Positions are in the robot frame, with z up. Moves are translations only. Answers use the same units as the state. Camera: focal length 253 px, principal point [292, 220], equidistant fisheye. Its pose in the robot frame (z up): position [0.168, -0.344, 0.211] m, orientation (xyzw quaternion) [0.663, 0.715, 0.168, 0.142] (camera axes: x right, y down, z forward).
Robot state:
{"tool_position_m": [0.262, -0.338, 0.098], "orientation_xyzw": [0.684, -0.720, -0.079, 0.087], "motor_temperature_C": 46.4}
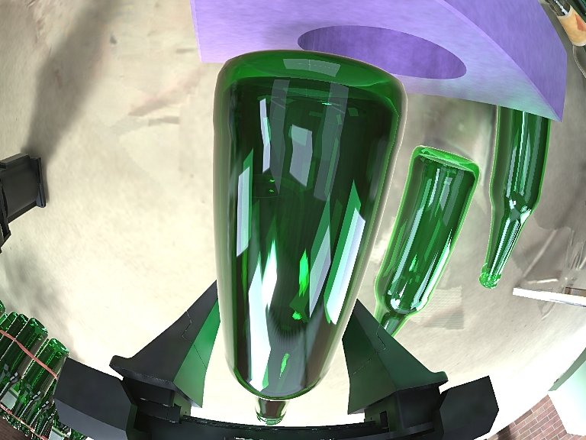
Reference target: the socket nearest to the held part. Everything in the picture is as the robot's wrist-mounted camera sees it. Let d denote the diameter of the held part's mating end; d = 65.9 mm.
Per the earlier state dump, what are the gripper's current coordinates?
[0.262, -0.338, 0.098]
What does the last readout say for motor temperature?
46.4 C
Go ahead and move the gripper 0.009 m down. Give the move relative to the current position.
[0.000, 0.000, -0.009]
